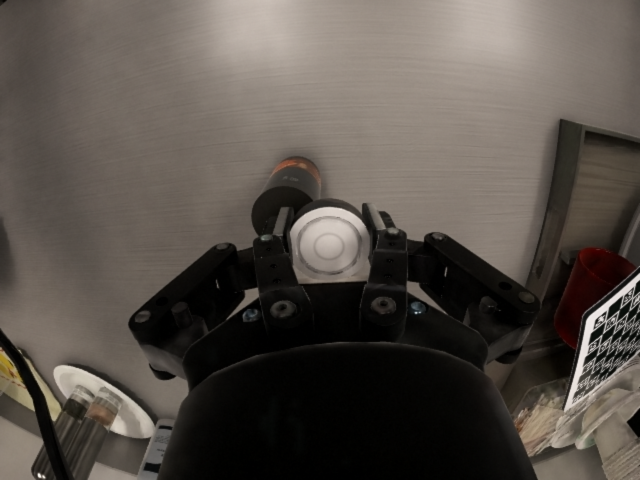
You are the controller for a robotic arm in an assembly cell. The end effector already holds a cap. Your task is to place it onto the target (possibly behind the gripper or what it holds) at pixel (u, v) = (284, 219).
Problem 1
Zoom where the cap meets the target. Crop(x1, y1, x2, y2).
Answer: crop(170, 120, 460, 410)
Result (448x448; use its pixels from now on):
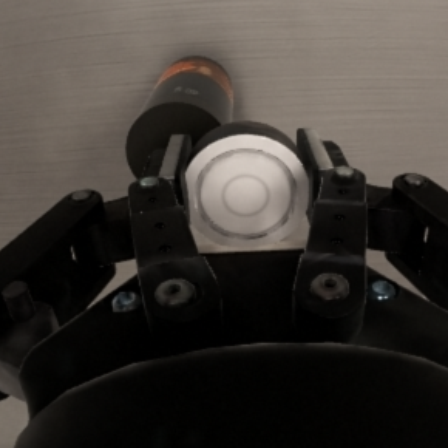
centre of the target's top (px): [177, 153]
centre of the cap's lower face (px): [245, 178]
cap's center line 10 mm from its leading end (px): [245, 192]
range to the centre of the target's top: 18.5 cm
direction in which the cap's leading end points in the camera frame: [0.02, -0.46, 0.89]
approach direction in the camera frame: [0.01, -0.46, 0.89]
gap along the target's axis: 22.6 mm
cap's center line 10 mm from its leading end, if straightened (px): [245, 192]
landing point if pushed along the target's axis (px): [244, 151]
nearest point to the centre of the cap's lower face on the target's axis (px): [170, 179]
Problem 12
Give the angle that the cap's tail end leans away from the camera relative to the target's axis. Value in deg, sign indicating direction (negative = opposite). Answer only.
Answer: 0
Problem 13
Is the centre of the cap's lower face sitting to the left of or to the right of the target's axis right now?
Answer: right
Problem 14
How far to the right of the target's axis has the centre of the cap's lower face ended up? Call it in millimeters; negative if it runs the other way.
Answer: 25.0
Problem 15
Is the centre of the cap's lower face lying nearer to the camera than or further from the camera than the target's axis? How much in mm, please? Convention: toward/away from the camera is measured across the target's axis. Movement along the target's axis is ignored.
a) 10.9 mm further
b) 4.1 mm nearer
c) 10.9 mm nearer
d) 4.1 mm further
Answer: b
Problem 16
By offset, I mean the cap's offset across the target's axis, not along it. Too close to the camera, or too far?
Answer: Too close.
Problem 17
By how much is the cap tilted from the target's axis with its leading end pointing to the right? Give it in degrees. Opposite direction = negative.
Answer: 0
